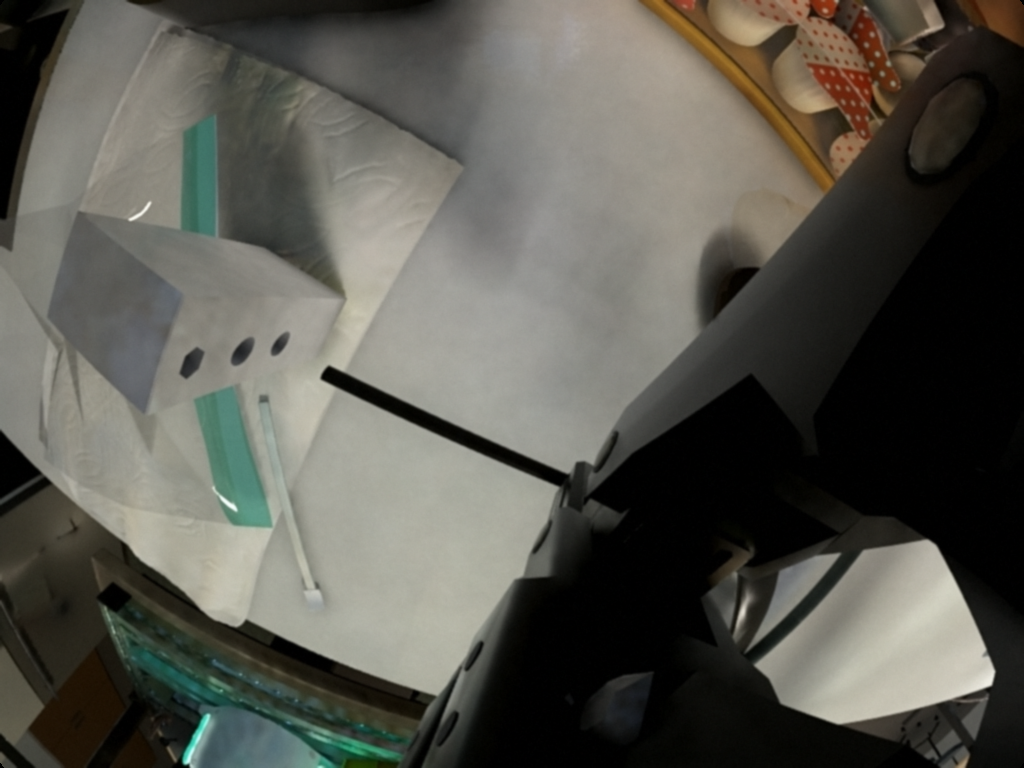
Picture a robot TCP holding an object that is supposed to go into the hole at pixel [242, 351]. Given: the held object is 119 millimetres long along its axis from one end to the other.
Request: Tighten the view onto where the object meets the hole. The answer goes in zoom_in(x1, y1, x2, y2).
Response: zoom_in(110, 190, 430, 510)
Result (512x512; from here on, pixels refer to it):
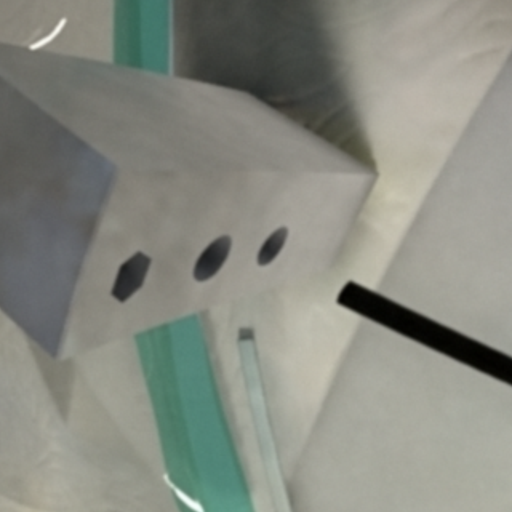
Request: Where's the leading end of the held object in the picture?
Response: (344,292)
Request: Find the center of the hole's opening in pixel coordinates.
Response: (212,258)
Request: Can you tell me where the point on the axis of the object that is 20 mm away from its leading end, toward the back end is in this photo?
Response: (469,352)
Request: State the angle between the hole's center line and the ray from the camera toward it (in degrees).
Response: 65°
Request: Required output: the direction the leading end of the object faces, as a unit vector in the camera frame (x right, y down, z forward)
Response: [-0.89, -0.42, -0.15]
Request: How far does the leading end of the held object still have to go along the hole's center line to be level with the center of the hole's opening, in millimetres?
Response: 21.9 mm
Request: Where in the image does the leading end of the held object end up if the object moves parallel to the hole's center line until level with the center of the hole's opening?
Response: (228,216)
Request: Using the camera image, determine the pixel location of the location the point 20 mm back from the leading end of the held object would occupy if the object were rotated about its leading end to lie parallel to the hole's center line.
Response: (462,365)
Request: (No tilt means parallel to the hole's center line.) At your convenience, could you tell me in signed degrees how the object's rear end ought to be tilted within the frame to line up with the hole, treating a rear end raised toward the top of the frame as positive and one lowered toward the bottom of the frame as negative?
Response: -6°
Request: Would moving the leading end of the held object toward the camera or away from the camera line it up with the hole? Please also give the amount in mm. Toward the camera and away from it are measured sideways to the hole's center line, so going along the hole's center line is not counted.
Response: away, 3.0 mm
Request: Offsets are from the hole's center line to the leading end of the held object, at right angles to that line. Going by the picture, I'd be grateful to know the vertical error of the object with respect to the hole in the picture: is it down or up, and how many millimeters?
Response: Up, 6.6 mm
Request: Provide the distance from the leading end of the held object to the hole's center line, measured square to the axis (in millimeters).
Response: 7.2 mm
